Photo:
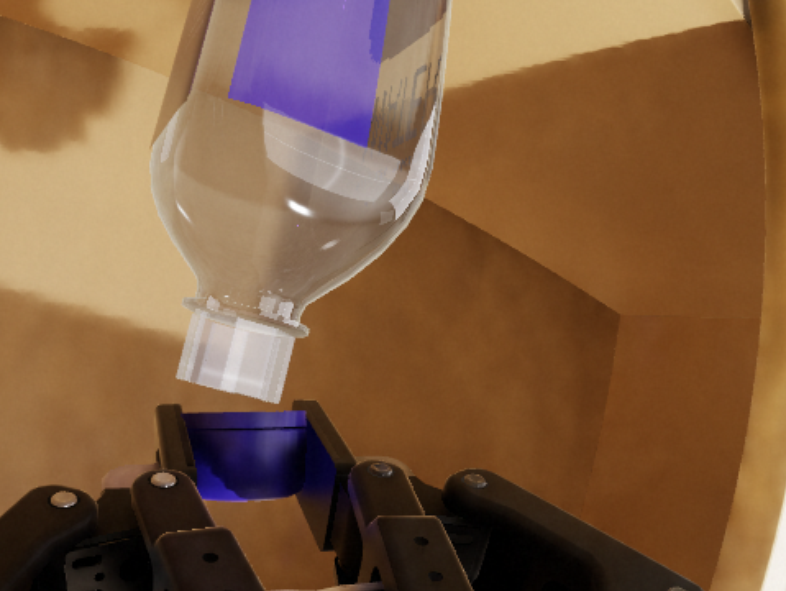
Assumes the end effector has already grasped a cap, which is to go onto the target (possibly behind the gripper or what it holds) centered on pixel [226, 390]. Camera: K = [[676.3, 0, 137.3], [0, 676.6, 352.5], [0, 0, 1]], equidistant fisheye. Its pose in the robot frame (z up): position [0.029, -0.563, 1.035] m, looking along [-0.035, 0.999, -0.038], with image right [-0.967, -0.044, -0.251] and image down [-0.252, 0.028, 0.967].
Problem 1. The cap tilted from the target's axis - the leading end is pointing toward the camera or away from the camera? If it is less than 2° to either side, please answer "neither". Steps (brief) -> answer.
If it were straight, the cap would be seen about 90° from end-on
It's seen about 90° from end-on
Its back end leans 90 - 90 = 0°
Answer: neither
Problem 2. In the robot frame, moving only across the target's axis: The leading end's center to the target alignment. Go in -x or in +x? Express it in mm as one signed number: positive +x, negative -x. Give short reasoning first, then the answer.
Move right ≈ -4.9 mm, along [-0.98, -0.19, 0.00]
Move away from the camera ≈ -0.1 mm, along [-0.19, 0.98, 0.00]
x: -4.9 × -0.98 + -0.1 × -0.19 = 4.8 mm
Answer: 4.8
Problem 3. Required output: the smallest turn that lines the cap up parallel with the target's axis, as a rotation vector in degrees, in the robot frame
[-4, 15, 0]
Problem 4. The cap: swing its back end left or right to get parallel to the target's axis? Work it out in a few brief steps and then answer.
Leading end at [242, 412]
20 mm back along its center line: [242, 495]
If it were straight, that would be at [220, 492]
The difference has a component of 21.7 px right
At about 4.14 px/mm, that's 21.7 / 4.14 = 5.2 mm
Its back end leans asin(5.2 / 20) = 15° that way, so its leading end points left
Answer: Left
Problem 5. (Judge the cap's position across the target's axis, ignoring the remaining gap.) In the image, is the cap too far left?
No
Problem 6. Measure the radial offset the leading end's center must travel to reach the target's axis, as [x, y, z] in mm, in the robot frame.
[4.8, 0.8, 0.0]
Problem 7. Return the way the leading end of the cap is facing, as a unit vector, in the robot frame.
[0.25, 0.07, -0.96]
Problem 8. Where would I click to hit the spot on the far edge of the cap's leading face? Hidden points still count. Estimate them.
[241, 412]
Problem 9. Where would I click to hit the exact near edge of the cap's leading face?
[242, 411]
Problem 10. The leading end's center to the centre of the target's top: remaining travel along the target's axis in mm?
4.0 mm
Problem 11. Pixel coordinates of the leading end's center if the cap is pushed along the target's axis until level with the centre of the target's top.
[246, 395]
